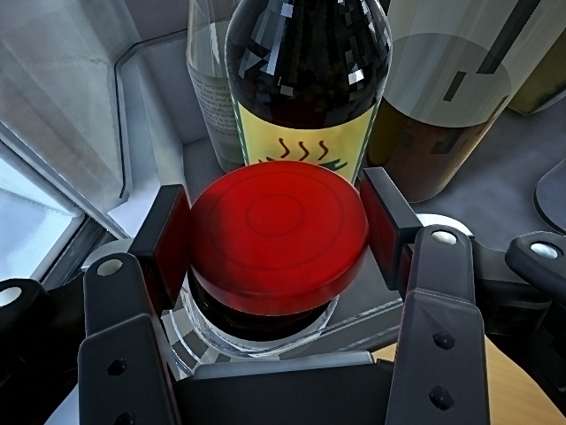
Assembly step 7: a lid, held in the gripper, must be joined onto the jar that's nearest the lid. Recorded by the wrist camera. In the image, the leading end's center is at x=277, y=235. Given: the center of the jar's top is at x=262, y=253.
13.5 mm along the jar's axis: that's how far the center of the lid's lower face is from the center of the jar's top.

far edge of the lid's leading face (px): x=270, y=179
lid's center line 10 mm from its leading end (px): x=275, y=216
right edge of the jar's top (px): x=333, y=244
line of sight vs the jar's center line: 20.2°
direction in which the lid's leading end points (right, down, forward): [0.08, 0.70, 0.71]
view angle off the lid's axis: 41.4°
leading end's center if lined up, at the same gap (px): x=259, y=241
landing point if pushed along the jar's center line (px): x=278, y=248
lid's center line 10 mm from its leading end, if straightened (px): x=277, y=223
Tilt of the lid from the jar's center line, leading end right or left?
right
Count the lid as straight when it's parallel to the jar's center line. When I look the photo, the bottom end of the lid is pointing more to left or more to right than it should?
right
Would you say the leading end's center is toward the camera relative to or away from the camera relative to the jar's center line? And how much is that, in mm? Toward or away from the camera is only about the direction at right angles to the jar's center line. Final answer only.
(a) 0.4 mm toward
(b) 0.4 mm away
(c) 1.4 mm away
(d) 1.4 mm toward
c
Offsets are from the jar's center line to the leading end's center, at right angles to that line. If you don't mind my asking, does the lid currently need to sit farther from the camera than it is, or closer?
closer
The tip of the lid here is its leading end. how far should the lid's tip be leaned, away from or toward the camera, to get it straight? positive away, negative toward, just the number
+18.4°
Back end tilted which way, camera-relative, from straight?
Away from the camera.
